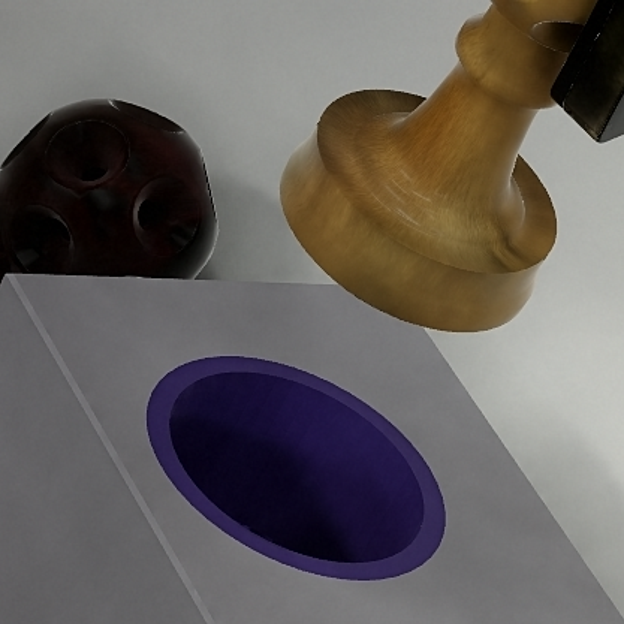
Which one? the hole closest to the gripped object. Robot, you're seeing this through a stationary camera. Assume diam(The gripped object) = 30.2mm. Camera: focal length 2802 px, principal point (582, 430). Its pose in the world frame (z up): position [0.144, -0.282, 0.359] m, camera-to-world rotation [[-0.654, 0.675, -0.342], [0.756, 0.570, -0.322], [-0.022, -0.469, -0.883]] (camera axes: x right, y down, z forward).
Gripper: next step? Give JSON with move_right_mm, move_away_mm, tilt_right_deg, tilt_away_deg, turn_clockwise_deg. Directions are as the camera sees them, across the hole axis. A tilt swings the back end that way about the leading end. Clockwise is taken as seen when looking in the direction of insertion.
{"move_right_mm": 1.9, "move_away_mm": 4.1, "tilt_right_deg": -1, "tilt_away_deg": 5, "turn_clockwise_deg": 0}

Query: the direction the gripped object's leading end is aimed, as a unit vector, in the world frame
[0.55, -0.15, -0.82]

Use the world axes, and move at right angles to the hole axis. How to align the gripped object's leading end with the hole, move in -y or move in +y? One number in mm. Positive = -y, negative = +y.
0.0

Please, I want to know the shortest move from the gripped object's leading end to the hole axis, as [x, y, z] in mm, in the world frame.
[-3.6, 0.0, -2.8]

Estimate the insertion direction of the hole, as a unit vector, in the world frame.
[0.61, -0.09, -0.79]
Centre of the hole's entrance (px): (298, 464)
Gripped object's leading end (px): (403, 239)
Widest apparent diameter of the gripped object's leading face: 276 px
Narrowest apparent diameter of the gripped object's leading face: 155 px
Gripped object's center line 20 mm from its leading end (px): (482, 105)
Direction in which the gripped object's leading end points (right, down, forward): [-0.46, 0.67, 0.58]
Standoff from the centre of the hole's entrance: 35.8 mm
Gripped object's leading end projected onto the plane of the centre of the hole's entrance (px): (274, 474)
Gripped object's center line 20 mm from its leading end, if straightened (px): (482, 95)
